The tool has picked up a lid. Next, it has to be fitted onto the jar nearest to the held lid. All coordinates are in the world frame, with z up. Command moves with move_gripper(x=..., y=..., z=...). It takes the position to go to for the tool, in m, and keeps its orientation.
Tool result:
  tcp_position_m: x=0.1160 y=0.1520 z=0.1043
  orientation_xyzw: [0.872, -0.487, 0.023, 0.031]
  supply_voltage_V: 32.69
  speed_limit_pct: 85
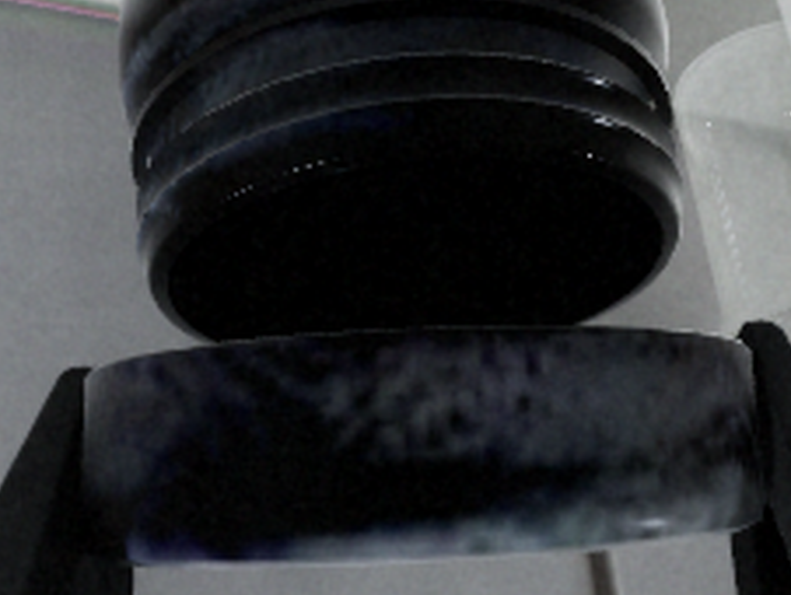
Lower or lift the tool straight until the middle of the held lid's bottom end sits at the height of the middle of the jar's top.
move_gripper(x=0.1160, y=0.1520, z=0.0931)
